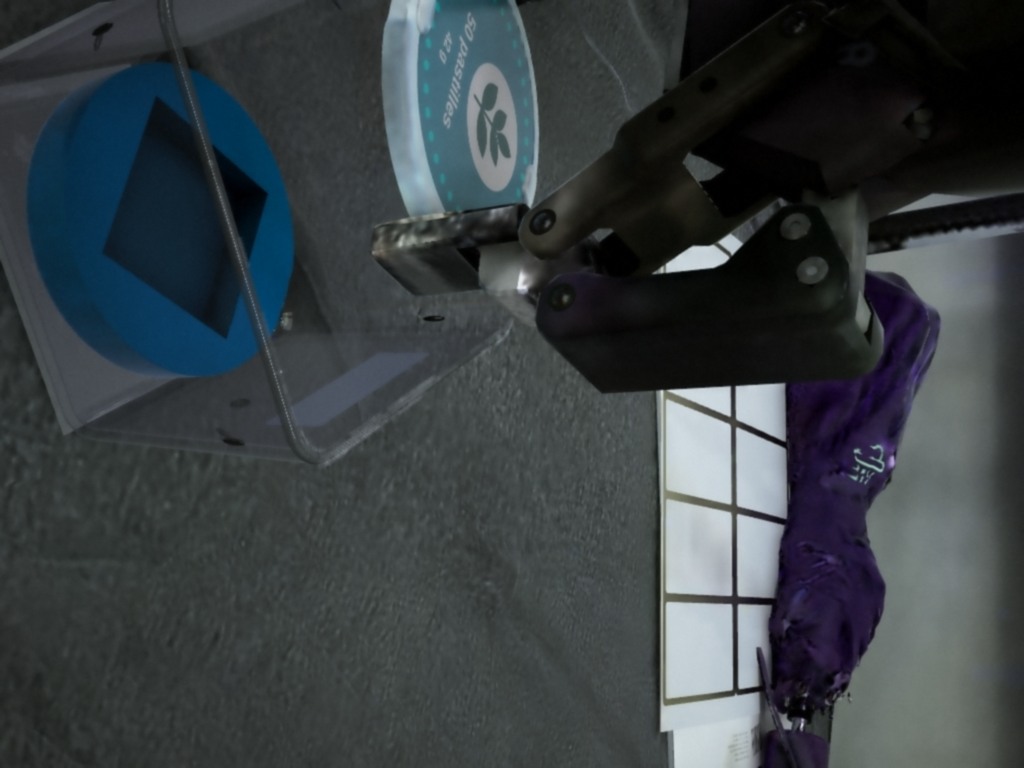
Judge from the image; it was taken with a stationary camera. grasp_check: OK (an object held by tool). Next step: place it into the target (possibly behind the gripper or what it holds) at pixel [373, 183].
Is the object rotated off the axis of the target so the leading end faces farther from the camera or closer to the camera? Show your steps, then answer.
Leading end at (460, 108)
10 mm back along its center line: (500, 105)
If it were straight, that would be at (497, 100)
The difference has a component of 1.9 px farther from the camera
At about 2.04 px/mm, that's 1.9 / 2.04 = 0.9 mm
Its back end leans asin(0.9 / 10) = 5° that way, so its leading end points closer to the camera
Answer: Closer
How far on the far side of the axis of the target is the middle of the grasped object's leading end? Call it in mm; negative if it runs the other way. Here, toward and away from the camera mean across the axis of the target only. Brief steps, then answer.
Leading end at (460, 108), target at (373, 183)
Gap along the axis ≈ 12.1 mm
Pushed straight in, it lands at (417, 118)
Its miss has a component of 57.4 px farther from the camera
Scale that way ≈ 2.37 px/mm
Offset = 57.4 / 2.37 = 24.2 mm
Answer: 24.2
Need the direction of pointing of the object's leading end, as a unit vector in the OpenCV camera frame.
[-0.92, 0.00, 0.38]
